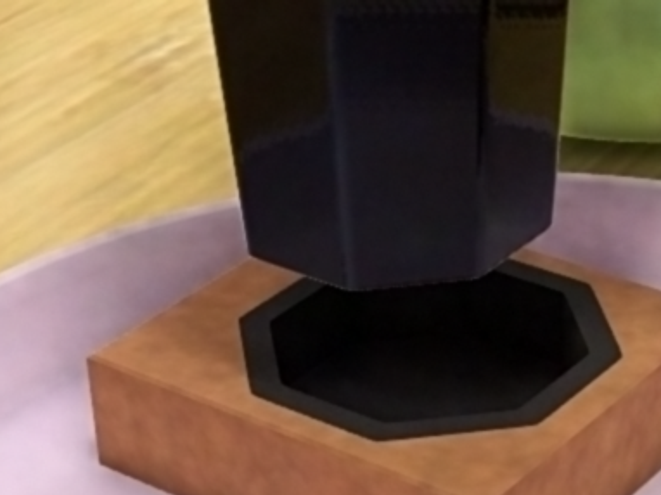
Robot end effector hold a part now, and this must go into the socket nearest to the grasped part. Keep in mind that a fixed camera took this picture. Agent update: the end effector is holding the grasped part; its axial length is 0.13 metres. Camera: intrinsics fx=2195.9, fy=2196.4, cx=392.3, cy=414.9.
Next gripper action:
Shift the part 5 mm right and 4 mm to the far side. Then guide it straight in.
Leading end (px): x=393, y=215
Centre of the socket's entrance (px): x=426, y=337
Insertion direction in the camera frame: [0.03, 0.85, 0.53]
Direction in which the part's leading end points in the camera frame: [0.04, 0.84, 0.54]
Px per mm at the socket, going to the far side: 2.8
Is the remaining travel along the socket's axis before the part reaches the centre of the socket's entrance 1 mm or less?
No
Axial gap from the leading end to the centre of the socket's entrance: 26 mm
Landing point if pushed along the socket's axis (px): x=398, y=350
